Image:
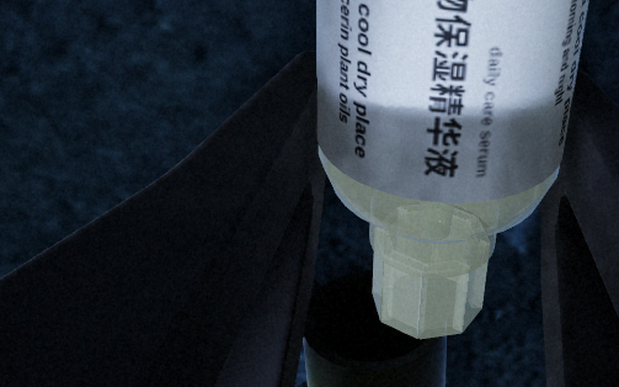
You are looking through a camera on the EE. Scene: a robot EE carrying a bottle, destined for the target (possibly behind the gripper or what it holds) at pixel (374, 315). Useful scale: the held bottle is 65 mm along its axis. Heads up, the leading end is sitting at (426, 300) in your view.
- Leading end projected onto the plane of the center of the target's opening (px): (426, 309)
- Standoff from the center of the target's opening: 1.5 mm
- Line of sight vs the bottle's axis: 49°

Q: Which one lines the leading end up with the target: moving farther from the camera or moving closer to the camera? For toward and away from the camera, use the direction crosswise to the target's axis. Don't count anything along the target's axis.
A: Closer

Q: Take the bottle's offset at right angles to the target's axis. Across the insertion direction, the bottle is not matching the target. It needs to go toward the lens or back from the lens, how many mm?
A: Toward the lens, 0.9 mm.
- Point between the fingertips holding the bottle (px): (440, 102)

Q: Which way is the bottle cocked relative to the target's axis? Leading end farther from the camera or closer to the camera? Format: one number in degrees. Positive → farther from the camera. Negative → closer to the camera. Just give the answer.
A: 0
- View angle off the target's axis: 48°
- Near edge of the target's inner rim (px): (373, 362)
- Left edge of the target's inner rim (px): (312, 318)
